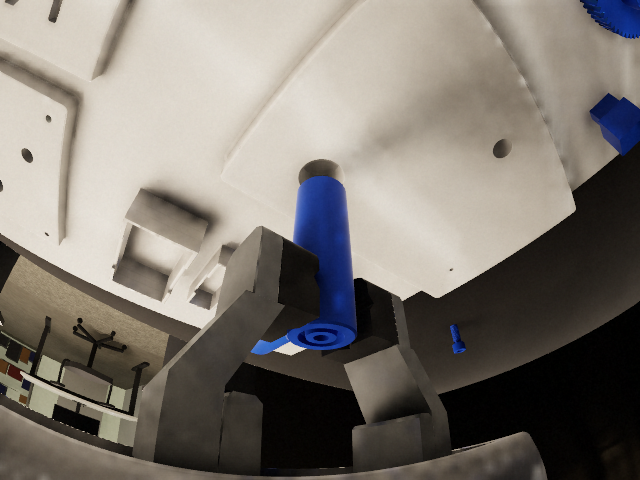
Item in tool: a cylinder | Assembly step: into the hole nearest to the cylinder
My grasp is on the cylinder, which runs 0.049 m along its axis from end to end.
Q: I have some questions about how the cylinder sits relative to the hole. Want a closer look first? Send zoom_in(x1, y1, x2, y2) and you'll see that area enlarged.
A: zoom_in(190, 90, 450, 350)
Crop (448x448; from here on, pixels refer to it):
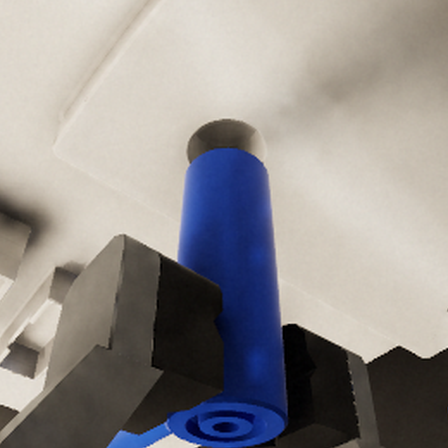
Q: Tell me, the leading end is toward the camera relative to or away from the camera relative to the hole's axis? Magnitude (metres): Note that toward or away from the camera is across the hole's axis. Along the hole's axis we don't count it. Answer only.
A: 0.004 m toward
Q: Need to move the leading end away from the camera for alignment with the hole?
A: yes
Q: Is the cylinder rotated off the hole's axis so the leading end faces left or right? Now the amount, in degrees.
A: 2° right
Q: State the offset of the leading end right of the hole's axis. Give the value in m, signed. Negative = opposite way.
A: 0.000
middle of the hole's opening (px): (226, 152)
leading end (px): (226, 180)
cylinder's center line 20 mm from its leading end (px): (226, 258)
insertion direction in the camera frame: [-0.03, -0.75, 0.67]
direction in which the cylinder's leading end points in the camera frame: [0.01, -0.74, 0.67]
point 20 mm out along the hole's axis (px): (229, 215)
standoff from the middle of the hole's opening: 0.014 m
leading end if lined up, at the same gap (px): (228, 194)
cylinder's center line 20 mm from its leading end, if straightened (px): (230, 259)
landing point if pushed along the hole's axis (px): (224, 139)
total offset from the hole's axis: 0.004 m
